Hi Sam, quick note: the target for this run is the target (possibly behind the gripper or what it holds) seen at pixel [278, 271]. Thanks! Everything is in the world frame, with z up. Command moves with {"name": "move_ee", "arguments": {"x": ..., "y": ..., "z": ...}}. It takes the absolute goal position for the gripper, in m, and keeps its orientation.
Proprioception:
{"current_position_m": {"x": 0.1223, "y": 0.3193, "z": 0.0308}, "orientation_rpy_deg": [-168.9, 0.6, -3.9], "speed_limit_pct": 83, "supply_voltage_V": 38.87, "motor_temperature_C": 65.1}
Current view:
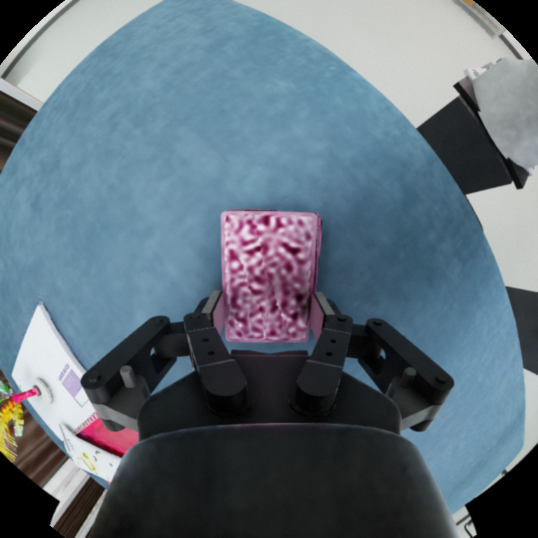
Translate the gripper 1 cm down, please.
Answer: {"name": "move_ee", "arguments": {"x": 0.1223, "y": 0.3193, "z": 0.0208}}
